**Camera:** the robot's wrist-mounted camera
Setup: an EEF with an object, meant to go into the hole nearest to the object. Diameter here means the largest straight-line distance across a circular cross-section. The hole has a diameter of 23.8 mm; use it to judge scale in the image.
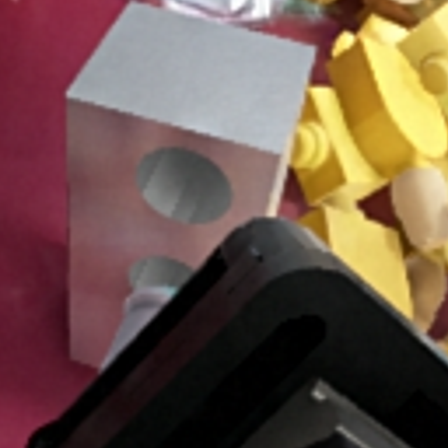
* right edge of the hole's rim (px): [211, 304]

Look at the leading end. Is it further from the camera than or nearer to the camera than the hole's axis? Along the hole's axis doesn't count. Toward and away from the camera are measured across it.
nearer

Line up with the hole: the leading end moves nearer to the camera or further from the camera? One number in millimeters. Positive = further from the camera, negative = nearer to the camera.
+6.3

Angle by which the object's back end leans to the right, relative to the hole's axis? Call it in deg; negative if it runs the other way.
-1
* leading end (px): [171, 314]

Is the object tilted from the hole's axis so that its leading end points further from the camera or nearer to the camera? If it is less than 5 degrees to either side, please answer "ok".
ok
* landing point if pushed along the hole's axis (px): [185, 278]
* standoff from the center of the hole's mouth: 12.6 mm
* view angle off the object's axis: 54 degrees
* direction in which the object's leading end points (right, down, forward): [0.31, -0.63, 0.71]
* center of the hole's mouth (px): [170, 287]
